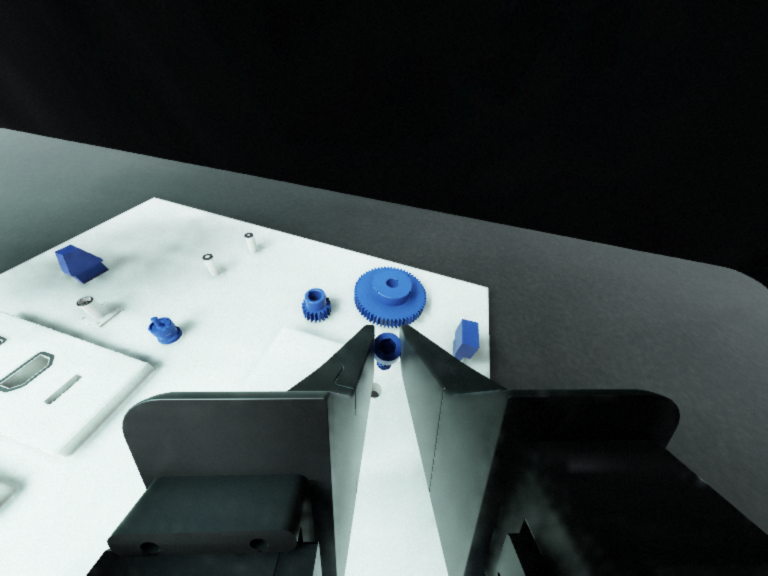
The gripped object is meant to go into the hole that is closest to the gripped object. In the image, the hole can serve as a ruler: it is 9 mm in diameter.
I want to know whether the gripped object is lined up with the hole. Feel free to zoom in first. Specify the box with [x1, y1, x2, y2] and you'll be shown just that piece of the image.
[330, 300, 430, 400]
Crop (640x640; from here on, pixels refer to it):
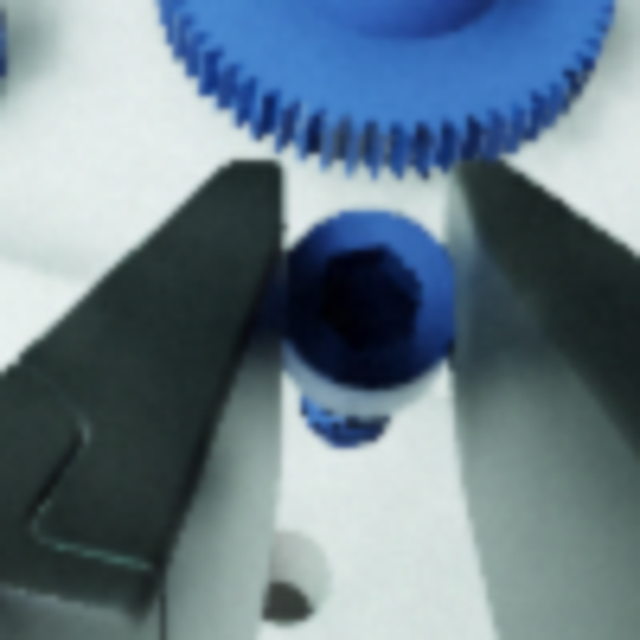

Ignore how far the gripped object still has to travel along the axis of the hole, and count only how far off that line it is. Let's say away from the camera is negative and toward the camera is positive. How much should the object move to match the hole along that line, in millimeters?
+2.0 mm

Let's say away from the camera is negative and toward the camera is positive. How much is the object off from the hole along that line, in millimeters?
-2.0 mm

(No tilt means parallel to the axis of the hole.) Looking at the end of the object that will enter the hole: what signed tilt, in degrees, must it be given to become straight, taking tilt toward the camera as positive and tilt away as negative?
13°

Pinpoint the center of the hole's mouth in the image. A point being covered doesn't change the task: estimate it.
(284, 575)

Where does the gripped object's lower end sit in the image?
(347, 398)

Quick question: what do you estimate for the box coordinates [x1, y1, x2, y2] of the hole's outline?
[237, 528, 331, 624]

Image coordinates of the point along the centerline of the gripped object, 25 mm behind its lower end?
(367, 308)

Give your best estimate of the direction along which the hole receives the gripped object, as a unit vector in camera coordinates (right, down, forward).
[-0.11, 0.67, 0.74]

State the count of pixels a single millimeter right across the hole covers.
10.4

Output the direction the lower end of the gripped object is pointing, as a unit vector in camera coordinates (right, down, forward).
[-0.05, 0.50, 0.86]

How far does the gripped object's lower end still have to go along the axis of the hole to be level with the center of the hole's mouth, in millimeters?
34.9 mm

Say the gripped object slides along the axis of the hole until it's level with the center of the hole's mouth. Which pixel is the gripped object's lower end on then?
(308, 559)
